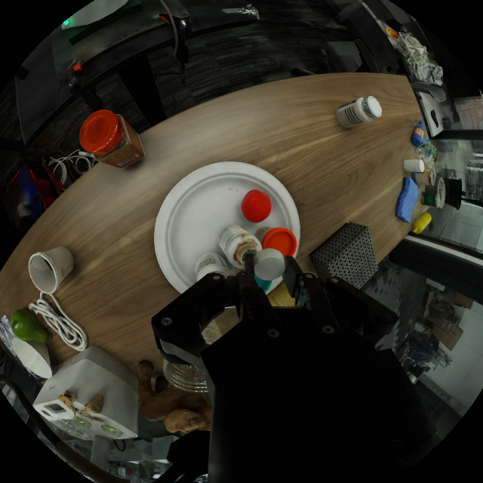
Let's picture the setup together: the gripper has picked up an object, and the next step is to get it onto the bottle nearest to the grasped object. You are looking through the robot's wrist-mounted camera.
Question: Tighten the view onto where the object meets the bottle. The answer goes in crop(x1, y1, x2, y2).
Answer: crop(190, 200, 290, 300)
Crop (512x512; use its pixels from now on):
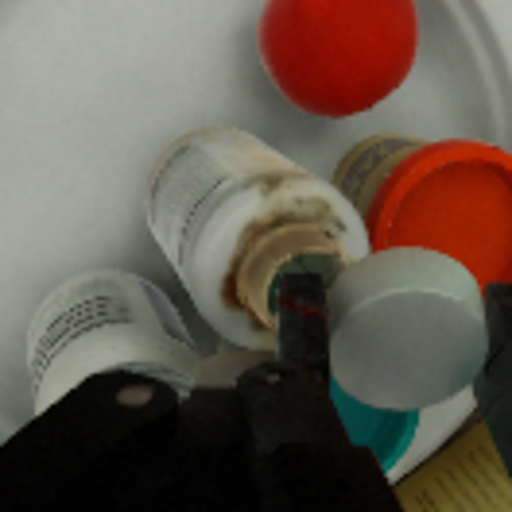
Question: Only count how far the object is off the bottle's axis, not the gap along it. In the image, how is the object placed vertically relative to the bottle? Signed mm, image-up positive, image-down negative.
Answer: +9.6 mm
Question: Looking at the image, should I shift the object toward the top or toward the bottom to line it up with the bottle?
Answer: Shift it toward the bottom of the image.
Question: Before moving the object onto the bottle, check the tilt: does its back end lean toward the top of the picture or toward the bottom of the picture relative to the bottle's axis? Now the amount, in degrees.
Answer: 18° down
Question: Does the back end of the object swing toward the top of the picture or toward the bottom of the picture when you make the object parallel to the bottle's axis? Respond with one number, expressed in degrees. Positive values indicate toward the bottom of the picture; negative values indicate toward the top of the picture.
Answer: -18
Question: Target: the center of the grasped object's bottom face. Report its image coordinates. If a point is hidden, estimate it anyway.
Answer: (402, 310)
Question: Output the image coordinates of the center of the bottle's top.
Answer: (312, 296)
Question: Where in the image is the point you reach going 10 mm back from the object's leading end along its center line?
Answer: (407, 348)
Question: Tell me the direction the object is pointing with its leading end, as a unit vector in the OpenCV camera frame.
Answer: [0.02, -0.54, 0.84]
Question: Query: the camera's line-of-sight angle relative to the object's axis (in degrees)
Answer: 39
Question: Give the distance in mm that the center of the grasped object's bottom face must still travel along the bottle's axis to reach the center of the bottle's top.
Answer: 37.1 mm
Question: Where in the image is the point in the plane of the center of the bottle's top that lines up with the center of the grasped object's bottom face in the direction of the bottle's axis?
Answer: (333, 250)
